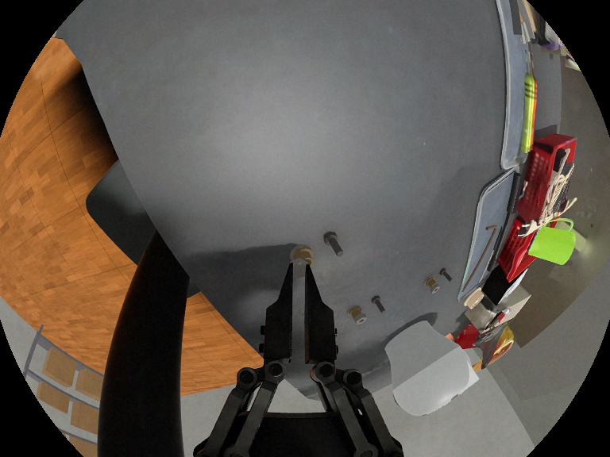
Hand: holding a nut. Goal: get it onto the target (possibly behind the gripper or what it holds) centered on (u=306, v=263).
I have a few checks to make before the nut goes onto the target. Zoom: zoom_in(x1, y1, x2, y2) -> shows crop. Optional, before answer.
zoom_in(250, 220, 350, 320)
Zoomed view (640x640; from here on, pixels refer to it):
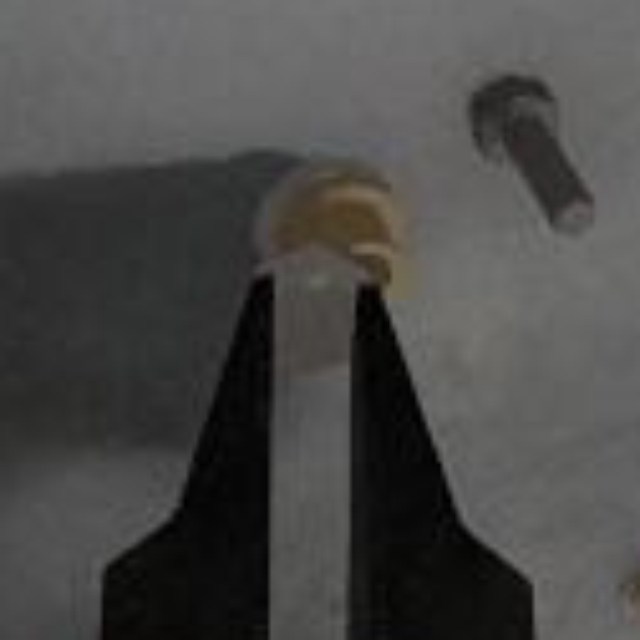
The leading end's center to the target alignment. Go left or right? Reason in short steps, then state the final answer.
Leading end at (311,294), target at (359,279)
Gap along the axis ≈ 2.9 mm
Pushed straight on, it lands at (304,276)
Its miss has a component of 49.5 px left
Scale that way ≈ 9.77 px/mm
Offset = 49.5 / 9.77 = 5.1 mm
Answer: right
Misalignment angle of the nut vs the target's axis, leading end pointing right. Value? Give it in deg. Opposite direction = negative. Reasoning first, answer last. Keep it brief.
Leading end at (311,294)
10 mm back along its center line: (313,360)
If it were straight, that would be at (337,364)
The difference has a component of 20.8 px left
At about 10.57 px/mm, that's 20.8 / 10.57 = 2.0 mm
Its tail end leans asin(2.0 / 10) = 12° that way, so its leading end points right
Answer: +12
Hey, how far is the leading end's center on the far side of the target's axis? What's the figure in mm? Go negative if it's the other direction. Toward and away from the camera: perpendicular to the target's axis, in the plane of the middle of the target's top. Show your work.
Leading end at (311,294), target at (359,279)
Gap along the axis ≈ 2.9 mm
Pushed straight on, it lands at (304,276)
Its miss has a component of 23.1 px towards the camera
Scale that way ≈ 6.97 px/mm
Offset = 23.1 / 6.97 = 3.3 mm
Answer: -3.3
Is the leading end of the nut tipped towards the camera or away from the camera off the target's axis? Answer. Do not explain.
away
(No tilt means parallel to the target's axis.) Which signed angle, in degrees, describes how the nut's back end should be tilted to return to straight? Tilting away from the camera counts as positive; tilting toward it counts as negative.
+8°
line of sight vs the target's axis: 45°
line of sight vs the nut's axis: 38°
